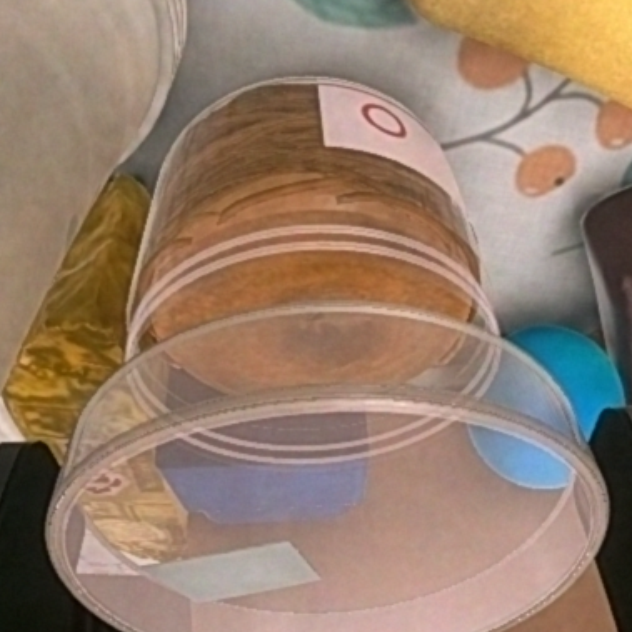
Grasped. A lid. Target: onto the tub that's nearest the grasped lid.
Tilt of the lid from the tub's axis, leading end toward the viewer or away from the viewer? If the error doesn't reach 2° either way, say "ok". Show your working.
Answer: If it were straight, the lid would be seen about 71° from end-on
It's seen about 57° from end-on
Its rear end leans 71 - 57 = 14° toward the viewer, so its leading end points away from the viewer
Answer: away

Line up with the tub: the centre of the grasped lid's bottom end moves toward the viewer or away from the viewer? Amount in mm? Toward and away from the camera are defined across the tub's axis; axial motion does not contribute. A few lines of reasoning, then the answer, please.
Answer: Leading end at (327, 513), tub at (314, 385)
Gap along the axis ≈ 33.7 mm
Pushed straight on, it lands at (315, 346)
Its miss has a component of 38.9 px toward the viewer
Scale that way ≈ 2.8 px/mm
Offset = 38.9 / 2.8 = 13.9 mm
Answer: 13.9 mm away

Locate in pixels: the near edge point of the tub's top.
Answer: (305, 243)

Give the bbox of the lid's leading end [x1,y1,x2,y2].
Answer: [68, 298, 579, 612]

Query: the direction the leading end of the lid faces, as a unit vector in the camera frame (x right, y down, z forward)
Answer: [-0.06, -0.69, 0.72]

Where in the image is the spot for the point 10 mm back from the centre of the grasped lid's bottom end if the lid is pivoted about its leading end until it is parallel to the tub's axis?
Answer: (331, 573)
